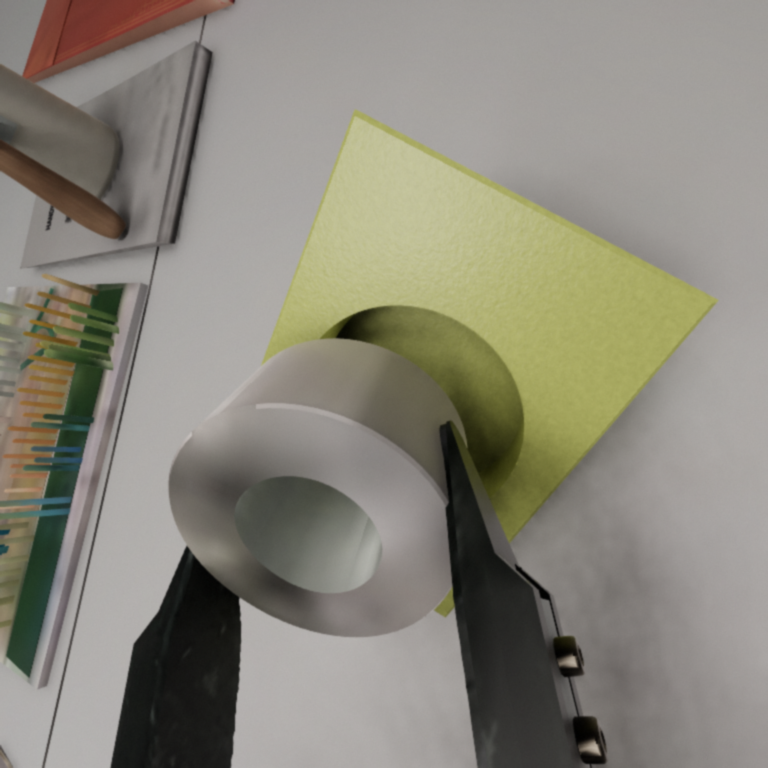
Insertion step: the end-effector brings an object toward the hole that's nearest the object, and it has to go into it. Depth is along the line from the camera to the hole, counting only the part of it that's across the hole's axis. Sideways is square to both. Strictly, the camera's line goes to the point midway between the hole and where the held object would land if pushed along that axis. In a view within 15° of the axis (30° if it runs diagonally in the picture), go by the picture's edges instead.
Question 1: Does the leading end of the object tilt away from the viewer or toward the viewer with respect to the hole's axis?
Toward
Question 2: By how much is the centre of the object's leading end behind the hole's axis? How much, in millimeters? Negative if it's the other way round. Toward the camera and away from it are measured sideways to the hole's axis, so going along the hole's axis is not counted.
+11.1
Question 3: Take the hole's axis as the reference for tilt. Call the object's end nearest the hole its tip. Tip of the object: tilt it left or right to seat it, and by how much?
Right by 8°
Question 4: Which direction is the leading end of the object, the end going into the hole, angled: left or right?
left
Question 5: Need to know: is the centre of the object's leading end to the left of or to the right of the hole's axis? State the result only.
Left
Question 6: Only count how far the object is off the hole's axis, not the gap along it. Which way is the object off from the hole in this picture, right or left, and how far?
Left, 7.9 mm
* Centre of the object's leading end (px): (349, 446)
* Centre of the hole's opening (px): (401, 421)
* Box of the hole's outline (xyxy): [296, 305, 524, 519]
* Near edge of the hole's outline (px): (469, 327)
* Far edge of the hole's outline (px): (348, 495)
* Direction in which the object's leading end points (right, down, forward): [0.20, -0.45, 0.87]
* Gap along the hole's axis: 8.2 mm
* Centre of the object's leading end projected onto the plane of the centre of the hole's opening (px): (359, 433)
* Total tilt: 8 degrees
